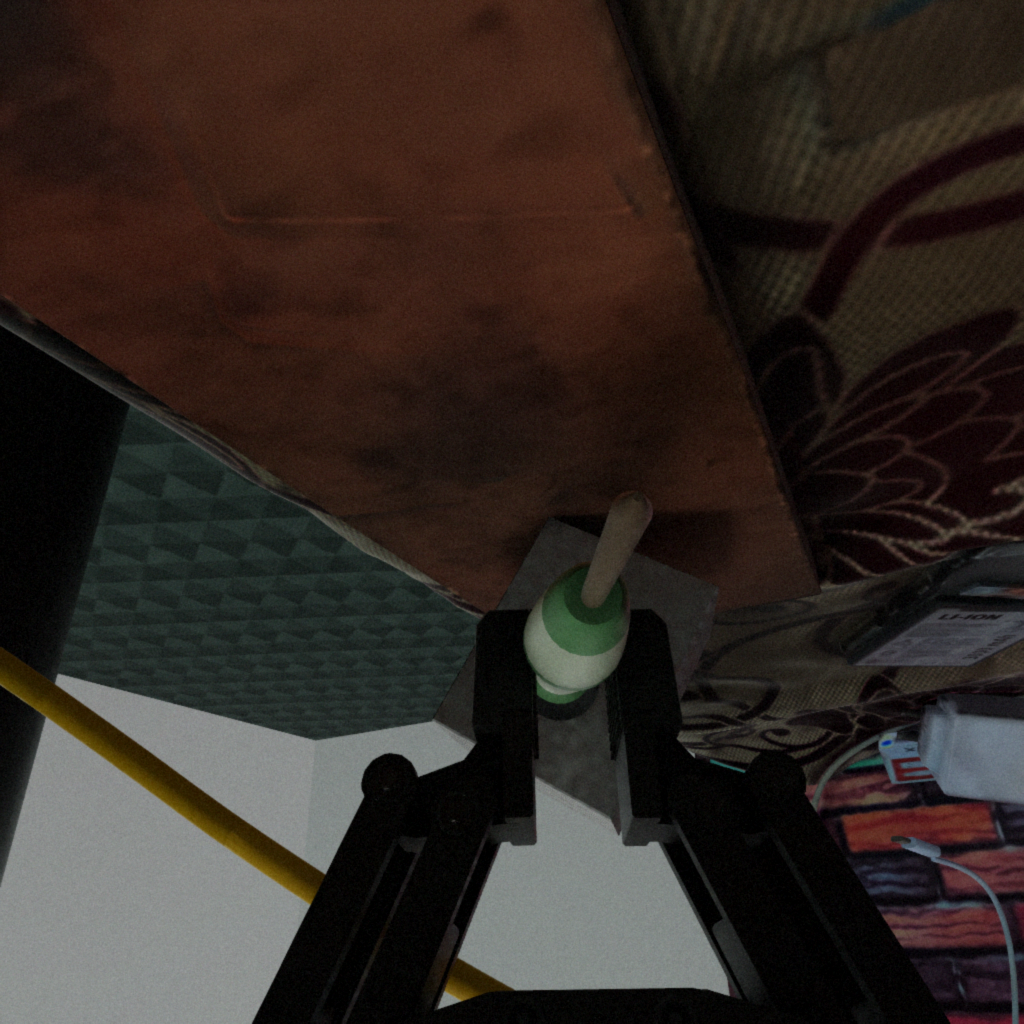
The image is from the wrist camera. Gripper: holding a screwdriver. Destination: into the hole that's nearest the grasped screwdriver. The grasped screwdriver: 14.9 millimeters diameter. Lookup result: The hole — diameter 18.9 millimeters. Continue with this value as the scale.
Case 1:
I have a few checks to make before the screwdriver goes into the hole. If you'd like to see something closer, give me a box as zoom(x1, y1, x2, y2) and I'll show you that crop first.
zoom(390, 520, 670, 800)
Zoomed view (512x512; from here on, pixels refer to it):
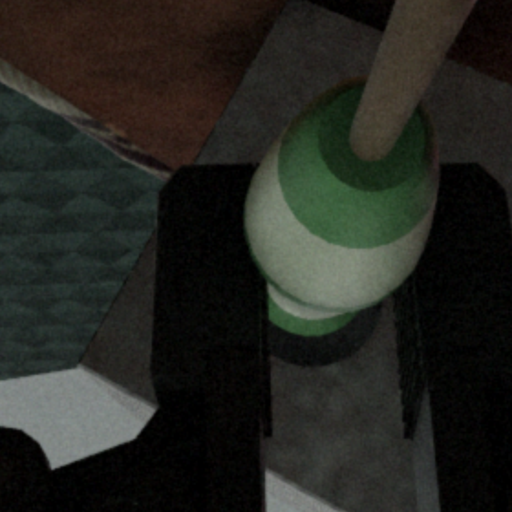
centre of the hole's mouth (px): [312, 296]
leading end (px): [309, 274]
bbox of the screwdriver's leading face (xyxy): [250, 215, 368, 334]
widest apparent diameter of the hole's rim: 141 px
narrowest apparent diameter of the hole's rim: 138 px
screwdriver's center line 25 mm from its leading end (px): [316, 258]
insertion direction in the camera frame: [0.17, 0.47, 0.87]
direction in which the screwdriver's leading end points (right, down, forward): [0.03, 0.27, 0.96]
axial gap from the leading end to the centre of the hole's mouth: 15.9 mm
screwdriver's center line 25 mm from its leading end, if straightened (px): [283, 207]
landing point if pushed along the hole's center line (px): [323, 308]
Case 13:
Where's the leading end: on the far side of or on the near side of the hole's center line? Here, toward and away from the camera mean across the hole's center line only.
near side
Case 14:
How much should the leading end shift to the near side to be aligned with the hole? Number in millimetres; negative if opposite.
-2.1
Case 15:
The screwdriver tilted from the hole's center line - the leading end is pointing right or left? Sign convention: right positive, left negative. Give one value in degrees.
-3
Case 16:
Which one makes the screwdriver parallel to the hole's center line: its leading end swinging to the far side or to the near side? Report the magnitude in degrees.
near side, 15°
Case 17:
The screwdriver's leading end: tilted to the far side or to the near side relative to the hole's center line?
far side
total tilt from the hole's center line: 15°
